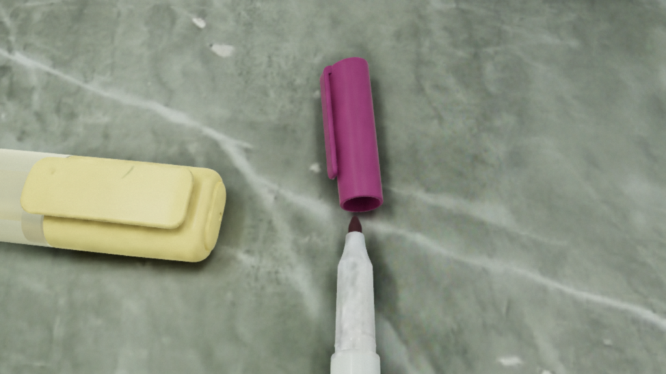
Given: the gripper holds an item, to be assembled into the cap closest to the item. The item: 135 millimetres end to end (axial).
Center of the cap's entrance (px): [361, 204]
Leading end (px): [355, 216]
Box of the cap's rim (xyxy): [342, 196, 380, 211]
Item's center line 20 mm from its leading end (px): [355, 291]
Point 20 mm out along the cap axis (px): [369, 282]
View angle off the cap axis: 67.5°
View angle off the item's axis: 55.1°
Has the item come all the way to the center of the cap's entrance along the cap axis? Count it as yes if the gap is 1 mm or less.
No
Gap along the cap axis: 4.5 mm
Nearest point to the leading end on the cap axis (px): [363, 220]
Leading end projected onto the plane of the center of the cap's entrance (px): [353, 199]
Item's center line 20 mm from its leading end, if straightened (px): [363, 298]
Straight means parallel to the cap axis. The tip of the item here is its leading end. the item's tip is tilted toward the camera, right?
no
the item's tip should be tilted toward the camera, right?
yes
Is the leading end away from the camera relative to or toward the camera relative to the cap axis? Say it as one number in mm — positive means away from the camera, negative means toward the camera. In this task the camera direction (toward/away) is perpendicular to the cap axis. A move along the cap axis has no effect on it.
-3.5
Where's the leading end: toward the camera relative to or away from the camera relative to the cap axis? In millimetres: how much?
Toward, 3.5 mm
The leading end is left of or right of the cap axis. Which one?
Left
